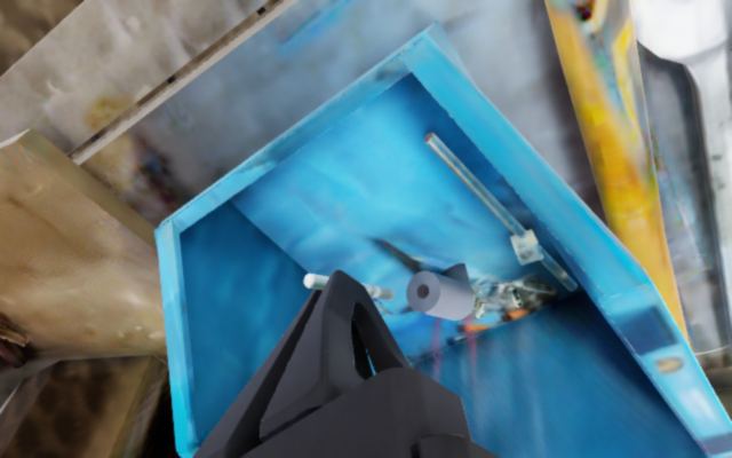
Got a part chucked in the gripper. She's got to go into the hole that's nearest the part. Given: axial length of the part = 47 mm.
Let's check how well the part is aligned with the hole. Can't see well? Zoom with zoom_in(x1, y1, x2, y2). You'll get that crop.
zoom_in(340, 250, 460, 370)
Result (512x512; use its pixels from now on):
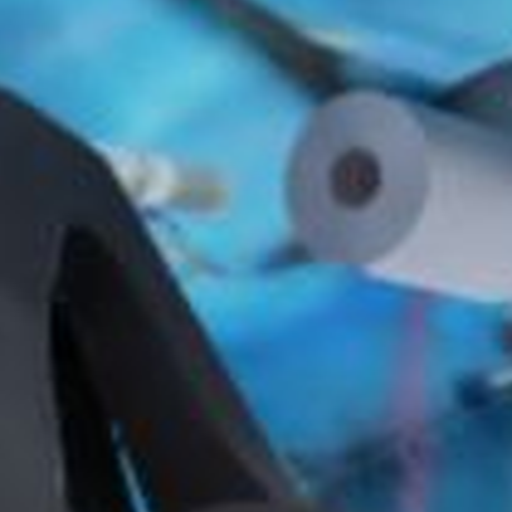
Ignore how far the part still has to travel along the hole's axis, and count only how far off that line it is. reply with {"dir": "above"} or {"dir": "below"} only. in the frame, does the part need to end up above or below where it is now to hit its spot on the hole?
{"dir": "above"}
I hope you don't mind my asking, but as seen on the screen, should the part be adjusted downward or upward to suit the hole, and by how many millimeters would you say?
Upward, 5.0 mm
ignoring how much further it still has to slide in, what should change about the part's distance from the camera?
make it closer
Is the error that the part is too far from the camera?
Yes
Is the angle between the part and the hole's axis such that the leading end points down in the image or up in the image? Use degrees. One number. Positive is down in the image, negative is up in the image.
-3
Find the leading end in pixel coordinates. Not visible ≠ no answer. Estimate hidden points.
x=215, y=192
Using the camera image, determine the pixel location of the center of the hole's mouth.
x=355, y=178
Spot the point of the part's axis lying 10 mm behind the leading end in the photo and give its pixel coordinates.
x=151, y=181
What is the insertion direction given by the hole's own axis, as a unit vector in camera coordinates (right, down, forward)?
[0.65, 0.25, 0.71]
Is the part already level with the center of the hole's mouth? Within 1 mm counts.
No
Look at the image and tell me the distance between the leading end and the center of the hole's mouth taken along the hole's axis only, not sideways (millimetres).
18.8 mm
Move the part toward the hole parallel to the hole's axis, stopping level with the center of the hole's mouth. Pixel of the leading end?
x=328, y=221
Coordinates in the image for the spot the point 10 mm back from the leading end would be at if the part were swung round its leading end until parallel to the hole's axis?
x=148, y=175
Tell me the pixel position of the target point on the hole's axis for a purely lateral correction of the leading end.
x=244, y=146
